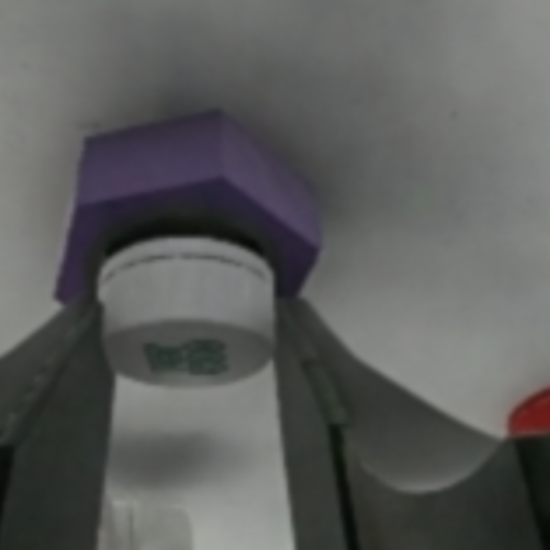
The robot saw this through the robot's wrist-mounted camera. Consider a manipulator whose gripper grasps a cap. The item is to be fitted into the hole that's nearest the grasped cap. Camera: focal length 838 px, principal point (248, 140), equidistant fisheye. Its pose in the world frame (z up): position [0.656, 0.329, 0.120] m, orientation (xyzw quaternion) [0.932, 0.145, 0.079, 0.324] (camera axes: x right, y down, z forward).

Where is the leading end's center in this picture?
(186, 282)
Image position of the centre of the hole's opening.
(184, 277)
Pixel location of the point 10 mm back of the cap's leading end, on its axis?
(186, 333)
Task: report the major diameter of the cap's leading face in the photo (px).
172 px
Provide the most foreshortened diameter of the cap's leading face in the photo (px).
82 px
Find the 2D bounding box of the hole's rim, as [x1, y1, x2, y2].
[98, 215, 269, 330]
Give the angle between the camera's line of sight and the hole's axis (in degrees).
48°
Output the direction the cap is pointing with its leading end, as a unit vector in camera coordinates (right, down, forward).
[-0.03, -0.79, 0.62]
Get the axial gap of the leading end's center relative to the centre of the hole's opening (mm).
4.1 mm
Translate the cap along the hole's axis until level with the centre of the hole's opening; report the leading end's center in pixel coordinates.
(186, 265)
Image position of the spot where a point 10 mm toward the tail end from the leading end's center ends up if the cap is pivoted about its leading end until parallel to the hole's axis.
(186, 326)
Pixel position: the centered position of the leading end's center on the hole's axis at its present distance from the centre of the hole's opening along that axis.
(184, 294)
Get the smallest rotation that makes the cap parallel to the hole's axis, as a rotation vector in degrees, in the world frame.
[-13, -3, 0]
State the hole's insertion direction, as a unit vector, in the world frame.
[0.00, 0.00, -1.00]
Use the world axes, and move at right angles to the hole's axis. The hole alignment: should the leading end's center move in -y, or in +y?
-y
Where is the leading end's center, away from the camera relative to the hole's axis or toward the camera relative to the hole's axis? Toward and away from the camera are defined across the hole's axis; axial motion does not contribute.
Toward
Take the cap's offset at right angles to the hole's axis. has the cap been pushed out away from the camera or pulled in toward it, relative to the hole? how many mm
pulled in toward the camera, 3.3 mm
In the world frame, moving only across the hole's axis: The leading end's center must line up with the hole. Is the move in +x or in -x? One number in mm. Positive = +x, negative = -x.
+0.5
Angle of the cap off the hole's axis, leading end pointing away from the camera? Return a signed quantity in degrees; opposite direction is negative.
-13
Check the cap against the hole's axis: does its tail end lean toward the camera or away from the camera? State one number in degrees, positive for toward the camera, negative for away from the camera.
-13
